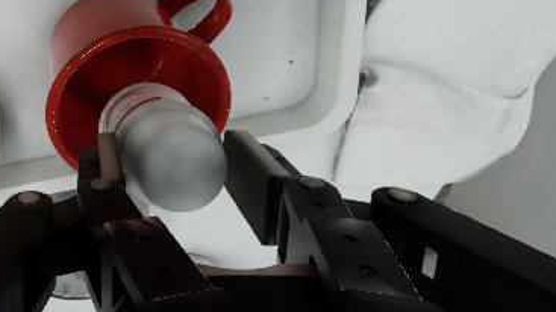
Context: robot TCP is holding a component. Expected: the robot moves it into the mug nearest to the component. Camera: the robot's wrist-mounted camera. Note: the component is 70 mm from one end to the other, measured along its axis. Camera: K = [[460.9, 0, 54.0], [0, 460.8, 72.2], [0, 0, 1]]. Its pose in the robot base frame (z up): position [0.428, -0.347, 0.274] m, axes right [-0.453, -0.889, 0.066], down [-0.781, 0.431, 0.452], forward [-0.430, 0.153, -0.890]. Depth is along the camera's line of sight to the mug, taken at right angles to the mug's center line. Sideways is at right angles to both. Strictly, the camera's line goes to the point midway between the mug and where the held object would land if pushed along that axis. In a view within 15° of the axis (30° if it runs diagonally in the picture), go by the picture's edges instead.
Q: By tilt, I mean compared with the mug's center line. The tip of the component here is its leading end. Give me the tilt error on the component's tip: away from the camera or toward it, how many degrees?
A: Away from the camera, 24.9°

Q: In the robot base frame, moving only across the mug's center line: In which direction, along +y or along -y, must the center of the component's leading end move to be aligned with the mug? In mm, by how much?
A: +y, 0.6 mm

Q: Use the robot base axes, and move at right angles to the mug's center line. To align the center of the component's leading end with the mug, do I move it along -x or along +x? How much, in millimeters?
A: +x, 0.1 mm

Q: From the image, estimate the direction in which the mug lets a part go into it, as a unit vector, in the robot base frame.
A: [0.00, 0.00, -1.00]

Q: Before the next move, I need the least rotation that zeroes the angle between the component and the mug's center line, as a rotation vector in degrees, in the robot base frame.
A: [-6, -25, 0]
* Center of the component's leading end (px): [147, 131]
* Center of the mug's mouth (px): [139, 115]
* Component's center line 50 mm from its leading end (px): [170, 155]
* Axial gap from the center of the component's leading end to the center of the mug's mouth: 13.9 mm
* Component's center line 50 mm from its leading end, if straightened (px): [181, 208]
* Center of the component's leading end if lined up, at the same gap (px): [146, 131]
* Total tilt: 25.2°
